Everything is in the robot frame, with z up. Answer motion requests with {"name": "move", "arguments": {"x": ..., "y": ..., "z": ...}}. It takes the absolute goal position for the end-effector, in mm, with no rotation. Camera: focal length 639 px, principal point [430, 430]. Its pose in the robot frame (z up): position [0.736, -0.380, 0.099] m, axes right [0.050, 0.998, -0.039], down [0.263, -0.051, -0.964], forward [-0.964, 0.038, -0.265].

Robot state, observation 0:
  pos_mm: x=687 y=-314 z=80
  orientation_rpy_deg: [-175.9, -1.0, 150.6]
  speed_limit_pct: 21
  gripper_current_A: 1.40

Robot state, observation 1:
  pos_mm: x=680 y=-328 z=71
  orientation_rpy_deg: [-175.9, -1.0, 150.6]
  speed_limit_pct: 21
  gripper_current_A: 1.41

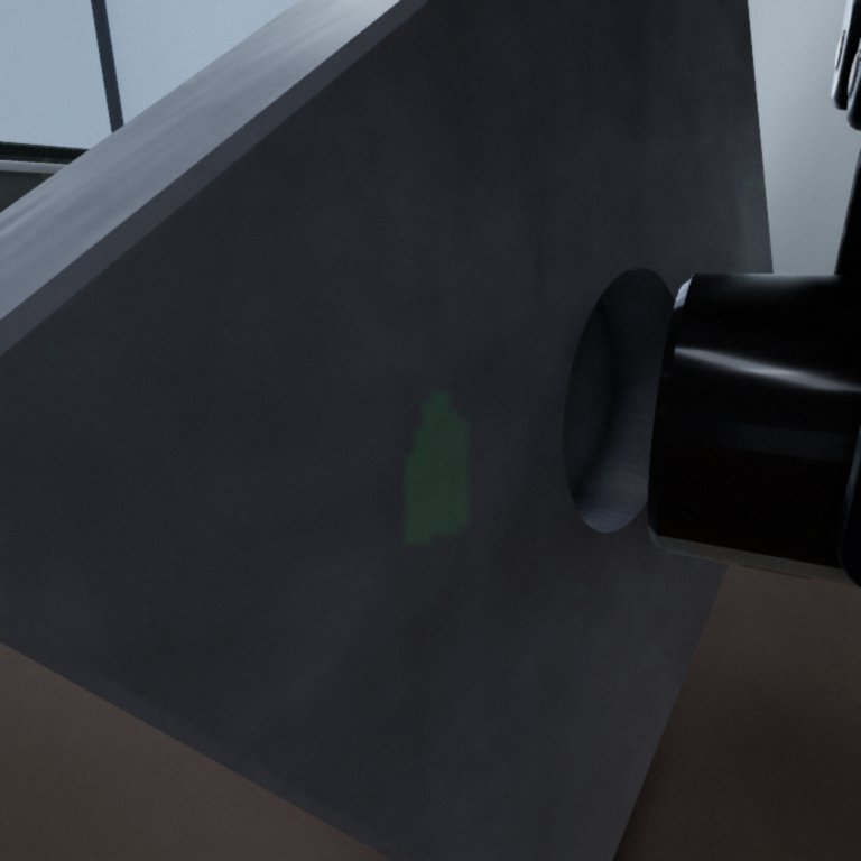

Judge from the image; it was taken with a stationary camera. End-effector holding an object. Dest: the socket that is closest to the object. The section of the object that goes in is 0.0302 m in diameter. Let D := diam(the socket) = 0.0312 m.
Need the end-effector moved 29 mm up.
{"name": "move", "arguments": {"x": 680, "y": -328, "z": 100}}
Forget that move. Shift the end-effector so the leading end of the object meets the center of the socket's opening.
{"name": "move", "arguments": {"x": 675, "y": -331, "z": 71}}
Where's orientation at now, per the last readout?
[-175.9, -1.0, 150.6]
